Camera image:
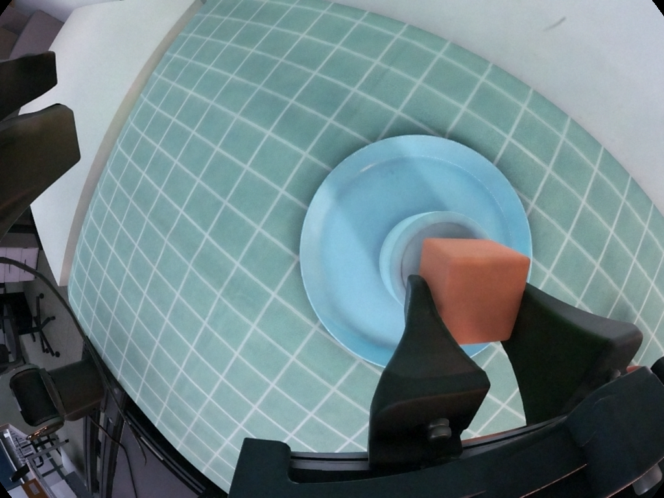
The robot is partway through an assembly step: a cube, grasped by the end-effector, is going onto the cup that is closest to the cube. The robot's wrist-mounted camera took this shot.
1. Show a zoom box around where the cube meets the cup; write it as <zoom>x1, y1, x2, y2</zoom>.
<zoom>350, 190, 600, 440</zoom>
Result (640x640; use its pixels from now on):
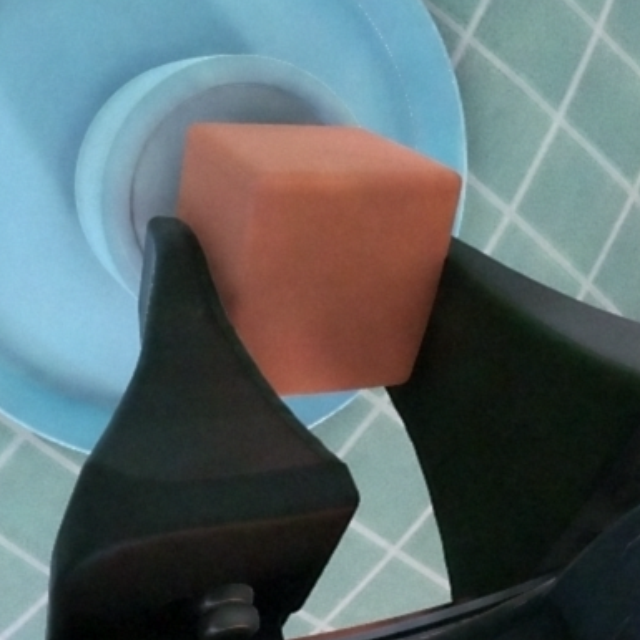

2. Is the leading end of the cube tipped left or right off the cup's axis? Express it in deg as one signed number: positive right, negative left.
-9

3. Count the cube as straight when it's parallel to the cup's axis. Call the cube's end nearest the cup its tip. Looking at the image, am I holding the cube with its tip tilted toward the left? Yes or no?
Yes

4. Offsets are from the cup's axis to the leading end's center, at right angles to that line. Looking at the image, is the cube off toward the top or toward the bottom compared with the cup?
It's off toward the bottom of the image.

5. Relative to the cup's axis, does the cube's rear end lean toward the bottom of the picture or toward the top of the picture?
down

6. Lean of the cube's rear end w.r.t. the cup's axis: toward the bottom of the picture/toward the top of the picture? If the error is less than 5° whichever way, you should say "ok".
down

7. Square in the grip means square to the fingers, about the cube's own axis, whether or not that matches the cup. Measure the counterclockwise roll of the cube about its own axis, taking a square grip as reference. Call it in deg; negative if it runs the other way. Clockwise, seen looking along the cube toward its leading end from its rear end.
-5

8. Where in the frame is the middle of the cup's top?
(245, 200)

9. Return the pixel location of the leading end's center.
(266, 219)

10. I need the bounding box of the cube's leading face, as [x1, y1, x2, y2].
[161, 117, 366, 308]

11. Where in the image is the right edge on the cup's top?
(379, 199)

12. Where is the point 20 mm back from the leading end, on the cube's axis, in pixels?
(309, 261)

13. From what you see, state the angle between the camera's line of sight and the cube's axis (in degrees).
29

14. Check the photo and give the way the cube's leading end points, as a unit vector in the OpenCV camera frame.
[0.06, -0.24, 0.97]

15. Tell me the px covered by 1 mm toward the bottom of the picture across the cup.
5.2

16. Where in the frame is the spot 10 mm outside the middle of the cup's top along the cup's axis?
(255, 204)

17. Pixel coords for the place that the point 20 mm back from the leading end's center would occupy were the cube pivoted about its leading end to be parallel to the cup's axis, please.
(293, 230)

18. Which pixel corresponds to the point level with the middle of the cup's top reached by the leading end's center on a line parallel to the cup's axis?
(257, 215)
